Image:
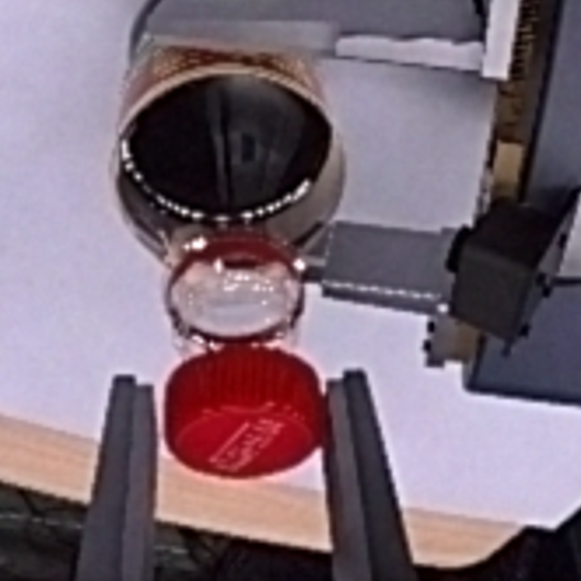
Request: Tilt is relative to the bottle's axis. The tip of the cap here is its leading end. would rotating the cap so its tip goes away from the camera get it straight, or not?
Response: yes

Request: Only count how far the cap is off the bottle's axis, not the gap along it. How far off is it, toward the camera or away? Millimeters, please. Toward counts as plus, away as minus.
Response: +1.9 mm

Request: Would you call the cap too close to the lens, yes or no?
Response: Yes

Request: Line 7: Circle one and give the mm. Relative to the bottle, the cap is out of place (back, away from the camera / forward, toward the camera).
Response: Forward, toward the camera, 1.9 mm
